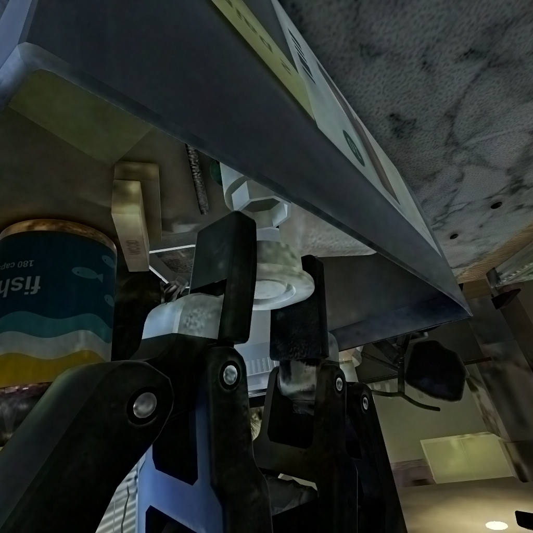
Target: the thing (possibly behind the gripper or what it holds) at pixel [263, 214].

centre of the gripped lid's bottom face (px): (261, 261)
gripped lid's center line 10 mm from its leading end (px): (262, 287)
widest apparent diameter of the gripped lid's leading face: 80 px
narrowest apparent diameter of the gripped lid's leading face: 38 px
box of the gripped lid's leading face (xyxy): [220, 239, 301, 278]
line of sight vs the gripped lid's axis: 62 degrees
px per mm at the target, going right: 2.6
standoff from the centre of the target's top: 19.8 mm
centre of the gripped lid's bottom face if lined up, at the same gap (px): (272, 260)
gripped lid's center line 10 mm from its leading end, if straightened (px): (265, 287)
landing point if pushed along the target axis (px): (252, 215)
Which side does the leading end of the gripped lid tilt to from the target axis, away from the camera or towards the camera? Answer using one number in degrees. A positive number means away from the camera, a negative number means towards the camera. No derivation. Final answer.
3
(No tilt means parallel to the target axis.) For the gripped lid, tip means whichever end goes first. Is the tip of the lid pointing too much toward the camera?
No
